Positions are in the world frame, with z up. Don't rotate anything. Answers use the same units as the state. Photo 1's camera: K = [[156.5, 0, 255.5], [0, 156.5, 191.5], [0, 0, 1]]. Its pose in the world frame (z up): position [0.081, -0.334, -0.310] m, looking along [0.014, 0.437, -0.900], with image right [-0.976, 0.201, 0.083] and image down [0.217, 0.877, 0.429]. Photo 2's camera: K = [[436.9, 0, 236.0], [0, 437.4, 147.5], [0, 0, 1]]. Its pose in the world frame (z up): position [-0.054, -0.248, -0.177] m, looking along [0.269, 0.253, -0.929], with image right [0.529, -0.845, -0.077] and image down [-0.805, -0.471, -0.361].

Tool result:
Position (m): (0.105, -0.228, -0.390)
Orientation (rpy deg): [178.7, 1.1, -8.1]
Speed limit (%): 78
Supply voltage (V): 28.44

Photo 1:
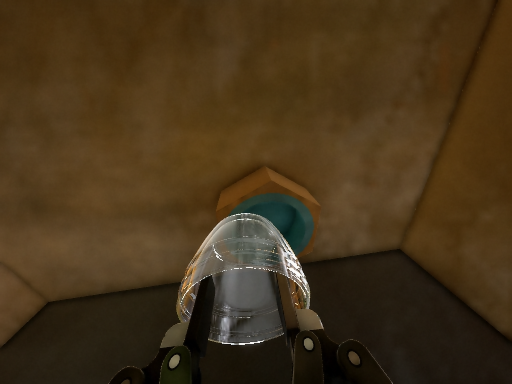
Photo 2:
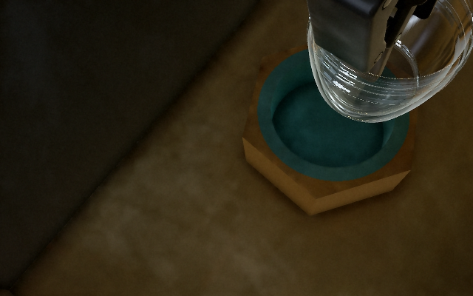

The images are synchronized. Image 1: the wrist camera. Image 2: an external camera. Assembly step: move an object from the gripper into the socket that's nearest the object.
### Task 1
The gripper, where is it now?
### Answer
(0.105, -0.228, -0.390)
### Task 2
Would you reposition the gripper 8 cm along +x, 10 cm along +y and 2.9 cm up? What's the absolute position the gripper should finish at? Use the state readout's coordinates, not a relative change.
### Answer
(0.185, -0.128, -0.361)
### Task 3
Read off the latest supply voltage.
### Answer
28.44 V
